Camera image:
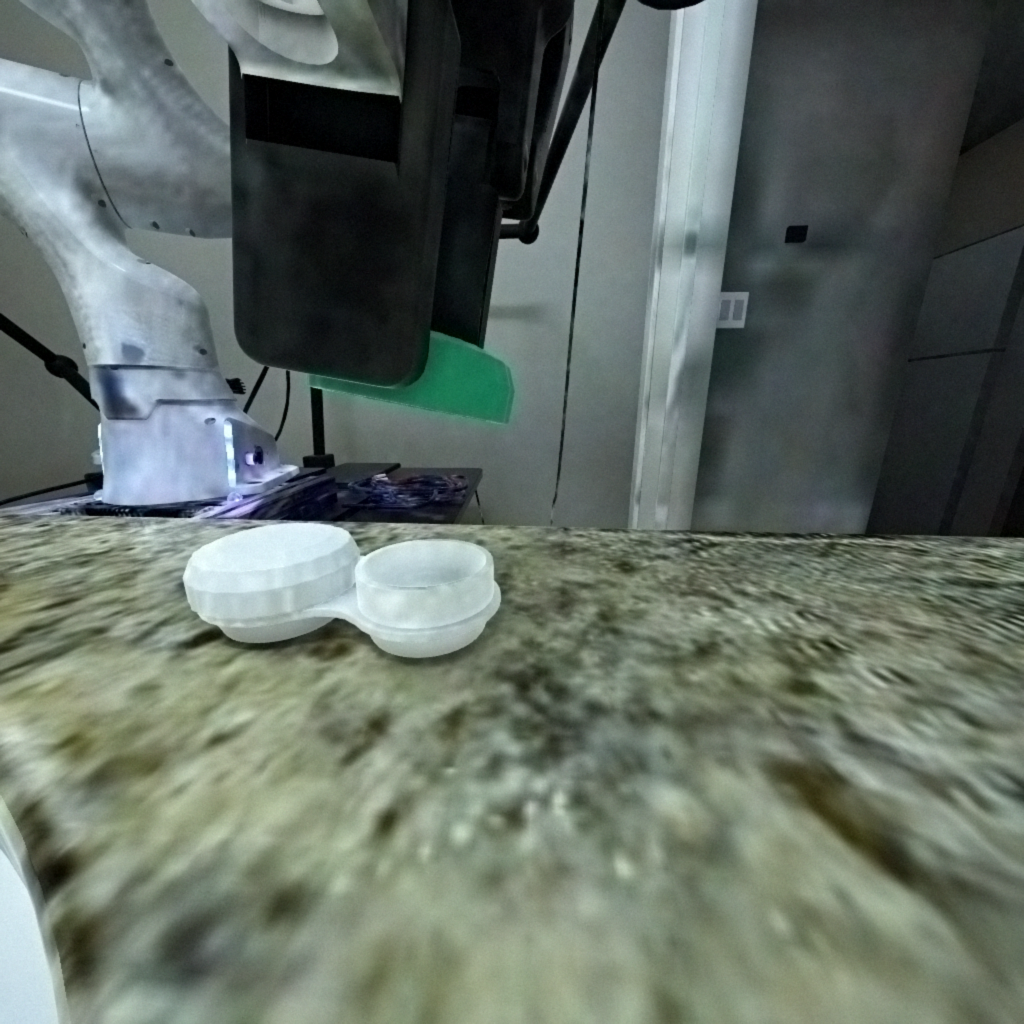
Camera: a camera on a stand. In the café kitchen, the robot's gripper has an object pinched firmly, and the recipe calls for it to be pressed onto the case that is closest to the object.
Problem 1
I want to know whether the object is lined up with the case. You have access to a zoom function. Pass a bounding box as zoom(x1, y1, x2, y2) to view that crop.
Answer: zoom(160, 260, 540, 640)
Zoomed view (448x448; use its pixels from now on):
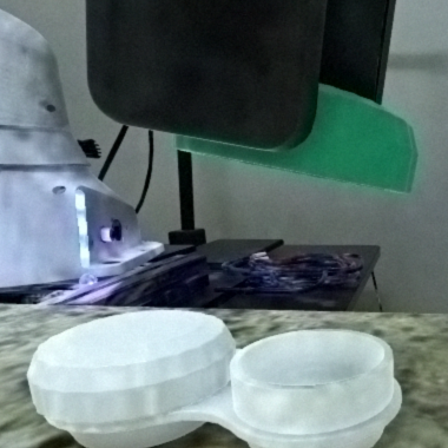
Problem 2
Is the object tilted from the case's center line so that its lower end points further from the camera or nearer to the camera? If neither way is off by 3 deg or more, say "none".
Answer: none
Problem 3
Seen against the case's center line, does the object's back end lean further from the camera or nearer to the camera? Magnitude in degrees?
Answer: 0.7 deg further
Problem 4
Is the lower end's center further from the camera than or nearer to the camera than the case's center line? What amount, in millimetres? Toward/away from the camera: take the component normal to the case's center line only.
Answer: 6.5 mm nearer
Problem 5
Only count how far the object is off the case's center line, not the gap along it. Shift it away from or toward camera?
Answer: Away
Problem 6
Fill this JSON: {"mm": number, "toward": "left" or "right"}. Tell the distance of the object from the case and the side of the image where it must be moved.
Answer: {"mm": 0.6, "toward": "right"}
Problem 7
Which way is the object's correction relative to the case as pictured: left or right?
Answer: Right
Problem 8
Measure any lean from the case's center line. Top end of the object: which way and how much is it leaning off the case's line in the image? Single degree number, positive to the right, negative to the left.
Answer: 10.8°
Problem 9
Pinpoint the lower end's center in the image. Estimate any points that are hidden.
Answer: (299, 173)
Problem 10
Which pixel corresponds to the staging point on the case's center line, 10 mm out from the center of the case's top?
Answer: (310, 297)
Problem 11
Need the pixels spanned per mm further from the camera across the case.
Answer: 2.2
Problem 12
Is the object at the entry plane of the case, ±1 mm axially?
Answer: No
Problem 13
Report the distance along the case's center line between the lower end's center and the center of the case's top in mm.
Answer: 29.8 mm
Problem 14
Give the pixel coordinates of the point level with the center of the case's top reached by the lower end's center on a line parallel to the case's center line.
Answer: (310, 369)
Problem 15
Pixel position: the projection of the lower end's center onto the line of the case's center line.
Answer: (304, 173)
